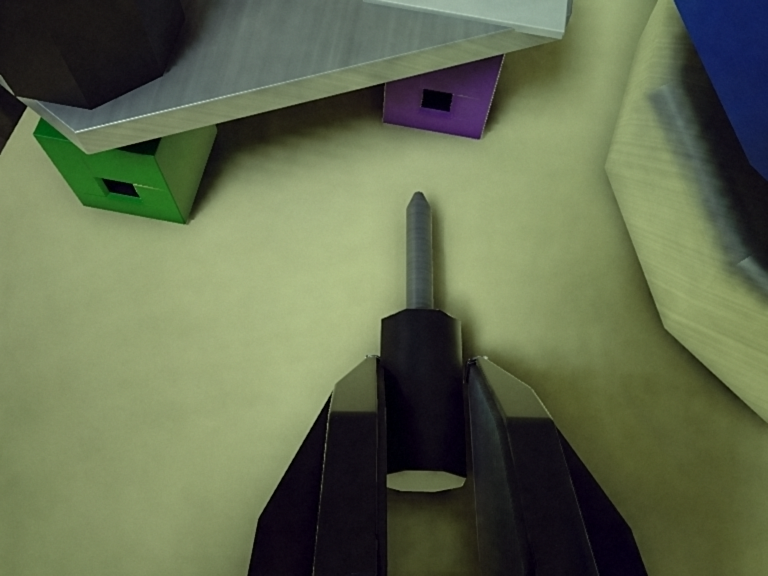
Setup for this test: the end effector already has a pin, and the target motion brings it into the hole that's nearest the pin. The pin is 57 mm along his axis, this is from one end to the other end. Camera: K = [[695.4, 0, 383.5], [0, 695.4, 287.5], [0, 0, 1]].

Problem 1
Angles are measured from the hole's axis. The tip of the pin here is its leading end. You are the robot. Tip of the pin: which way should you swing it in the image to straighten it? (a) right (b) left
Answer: a
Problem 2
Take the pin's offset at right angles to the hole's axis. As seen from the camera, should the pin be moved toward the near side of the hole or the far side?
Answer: near
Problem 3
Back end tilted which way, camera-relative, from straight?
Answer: Toward the camera.
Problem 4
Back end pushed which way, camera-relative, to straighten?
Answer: Away from the camera.
